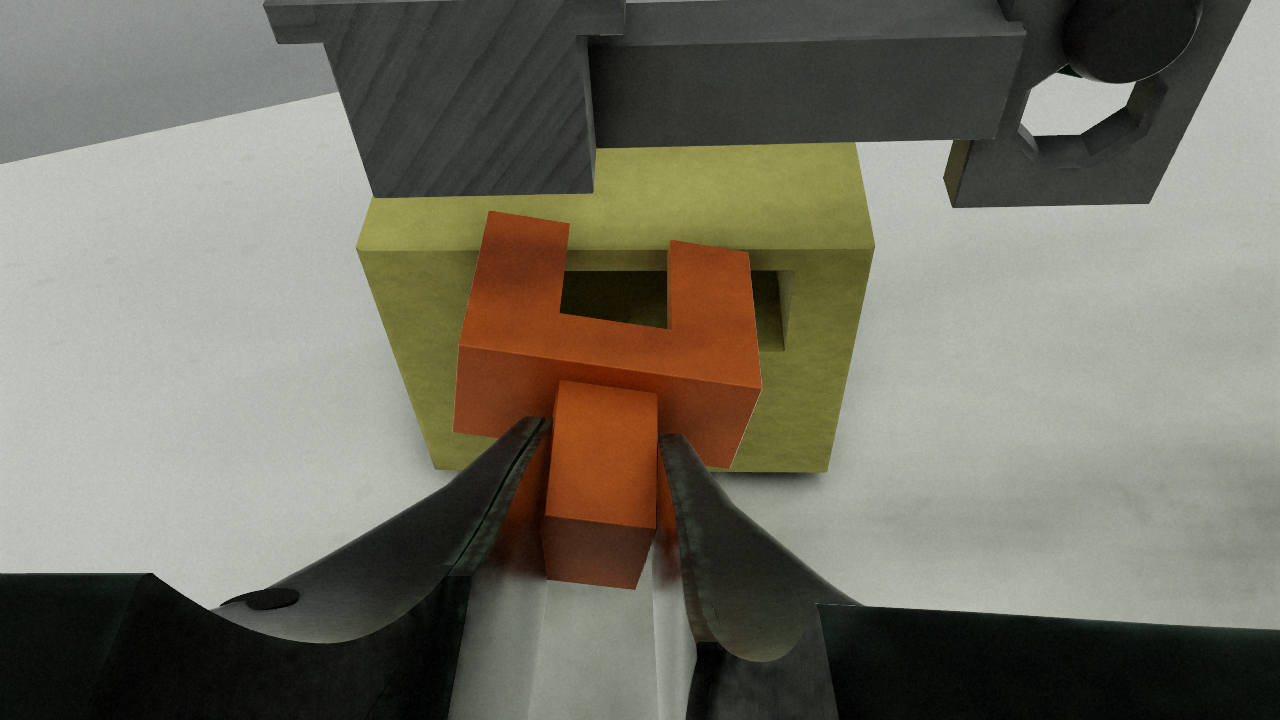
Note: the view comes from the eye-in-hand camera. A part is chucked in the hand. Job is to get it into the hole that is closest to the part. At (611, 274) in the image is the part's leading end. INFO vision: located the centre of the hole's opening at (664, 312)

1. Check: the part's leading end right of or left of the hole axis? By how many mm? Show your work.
Leading end at (611, 274), hole at (664, 312)
Gap along the axis ≈ 6.0 mm
Pushed straight in, it lands at (613, 252)
Its miss has a component of 54.3 px left
Scale that way ≈ 4.99 px/mm
Offset = 54.3 / 4.99 = 10.9 mm
Final answer: left, 10.9 mm
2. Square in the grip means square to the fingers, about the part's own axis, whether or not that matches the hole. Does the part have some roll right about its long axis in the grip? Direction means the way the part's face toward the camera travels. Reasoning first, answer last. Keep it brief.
Across its leading end, its midline runs from (484, 254) to (734, 293)
Square in the fingers, that would run from (485, 271) to (738, 277)
So it's rolled about 10° right
Final answer: yes
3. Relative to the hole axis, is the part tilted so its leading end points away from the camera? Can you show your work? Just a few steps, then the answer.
Leading end at (611, 274)
50 mm back along its center line: (598, 485)
If it were straight, that would be at (595, 500)
The difference has a component of 15.0 px towards the camera
At about 3.51 px/mm, that's 15.0 / 3.51 = 4.3 mm
Its tail end leans asin(4.3 / 50) = 5° that way, so its leading end points away from the camera
Final answer: yes
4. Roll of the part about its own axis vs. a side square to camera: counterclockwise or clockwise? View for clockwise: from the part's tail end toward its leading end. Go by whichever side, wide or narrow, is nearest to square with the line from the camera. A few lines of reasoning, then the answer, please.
Across its leading end, its midline runs from (484, 254) to (734, 293)
Square to the camera, that would run from (484, 266) to (737, 282)
So it's rolled about 7° clockwise
Final answer: clockwise
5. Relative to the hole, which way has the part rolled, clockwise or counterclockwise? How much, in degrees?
clockwise, 12°
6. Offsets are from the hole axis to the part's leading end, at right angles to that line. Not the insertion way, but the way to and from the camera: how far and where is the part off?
16.3 mm too close to the camera
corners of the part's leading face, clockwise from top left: (488, 209), (748, 251), (721, 332), (480, 296)
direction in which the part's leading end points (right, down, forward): [0.02, -0.70, 0.71]
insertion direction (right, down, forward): [0.03, -0.76, 0.65]
